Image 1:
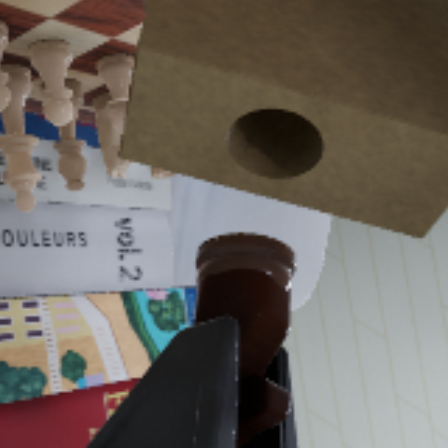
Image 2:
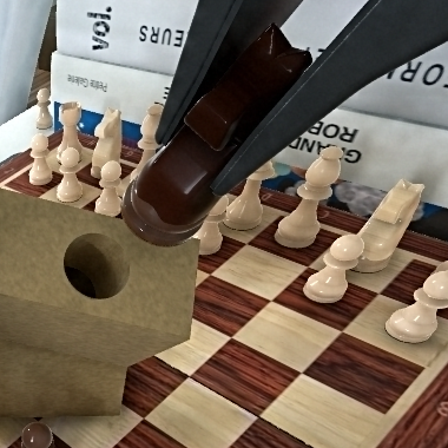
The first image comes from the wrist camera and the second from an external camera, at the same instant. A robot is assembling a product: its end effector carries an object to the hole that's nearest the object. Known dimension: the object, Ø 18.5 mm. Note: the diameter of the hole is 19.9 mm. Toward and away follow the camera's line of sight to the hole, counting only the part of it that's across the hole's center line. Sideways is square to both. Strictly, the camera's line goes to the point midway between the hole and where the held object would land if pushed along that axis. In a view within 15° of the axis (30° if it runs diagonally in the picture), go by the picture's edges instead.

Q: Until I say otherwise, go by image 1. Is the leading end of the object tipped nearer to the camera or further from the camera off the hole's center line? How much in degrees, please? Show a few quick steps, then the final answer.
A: Leading end at [246, 257]
20 mm back along its center line: [239, 358]
If it were straight, that would be at [231, 351]
The difference has a component of 7.0 px further from the camera
At about 2.7 px/mm, that's 7.0 / 2.7 = 2.6 mm
Its rear end leans asin(2.6 / 20) = 7° that way, so its leading end points nearer to the camera
Final answer: nearer, 7°
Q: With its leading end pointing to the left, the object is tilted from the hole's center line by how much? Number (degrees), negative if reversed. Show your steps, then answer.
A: Leading end at [246, 257]
20 mm back along its center line: [239, 358]
If it were straight, that would be at [231, 351]
The difference has a component of 9.5 px to the right
At about 5.79 px/mm, that's 9.5 / 5.79 = 1.6 mm
Its rear end leans asin(1.6 / 20) = 5° that way, so its leading end points to the left
Final answer: +5
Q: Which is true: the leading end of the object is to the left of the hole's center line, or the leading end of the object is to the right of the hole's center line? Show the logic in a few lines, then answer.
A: Leading end at [246, 257], hole at [274, 145]
Gap along the axis ≈ 28.4 mm
Pushed straight in, it lands at [263, 144]
Its miss has a component of 10.8 px to the left
Scale that way ≈ 4.91 px/mm
Offset = 10.8 / 4.91 = 2.2 mm
Final answer: left
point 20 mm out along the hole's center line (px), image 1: [263, 222]
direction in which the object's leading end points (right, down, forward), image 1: [0.07, -0.92, 0.40]
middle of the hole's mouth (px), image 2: [97, 265]
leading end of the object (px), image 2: [160, 212]
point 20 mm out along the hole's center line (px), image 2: [132, 230]
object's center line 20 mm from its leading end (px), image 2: [210, 141]
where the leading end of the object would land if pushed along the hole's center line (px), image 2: [104, 265]
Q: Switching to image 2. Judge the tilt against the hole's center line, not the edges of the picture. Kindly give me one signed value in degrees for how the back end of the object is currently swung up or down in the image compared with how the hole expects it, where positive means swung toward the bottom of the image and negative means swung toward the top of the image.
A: -9°
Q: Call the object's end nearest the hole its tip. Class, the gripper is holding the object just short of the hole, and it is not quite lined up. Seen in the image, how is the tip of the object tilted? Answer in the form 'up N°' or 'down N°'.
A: down 9°
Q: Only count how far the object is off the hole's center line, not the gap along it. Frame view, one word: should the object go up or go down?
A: up
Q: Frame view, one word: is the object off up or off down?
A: down
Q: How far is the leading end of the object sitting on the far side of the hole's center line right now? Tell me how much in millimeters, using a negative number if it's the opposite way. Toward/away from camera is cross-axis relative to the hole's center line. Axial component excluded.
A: +1.7
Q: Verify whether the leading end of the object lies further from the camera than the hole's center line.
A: yes
